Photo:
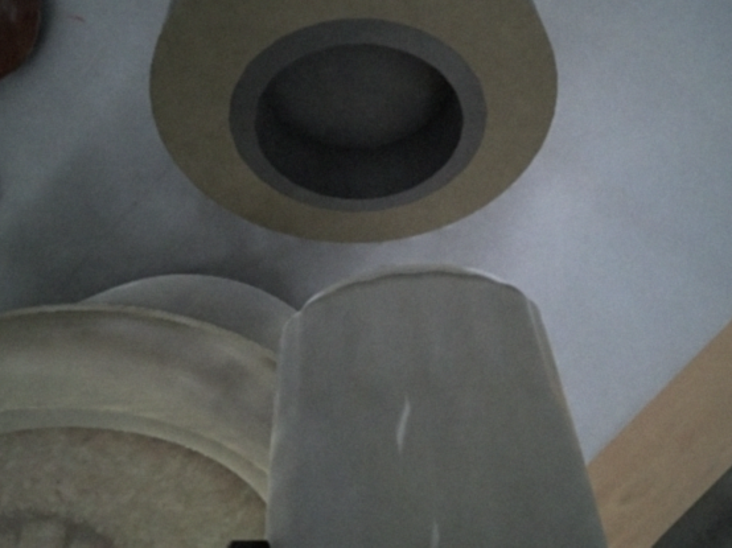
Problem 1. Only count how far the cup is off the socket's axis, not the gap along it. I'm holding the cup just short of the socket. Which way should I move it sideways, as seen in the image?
Left.
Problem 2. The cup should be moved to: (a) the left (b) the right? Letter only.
a
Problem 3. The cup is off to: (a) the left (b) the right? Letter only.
b
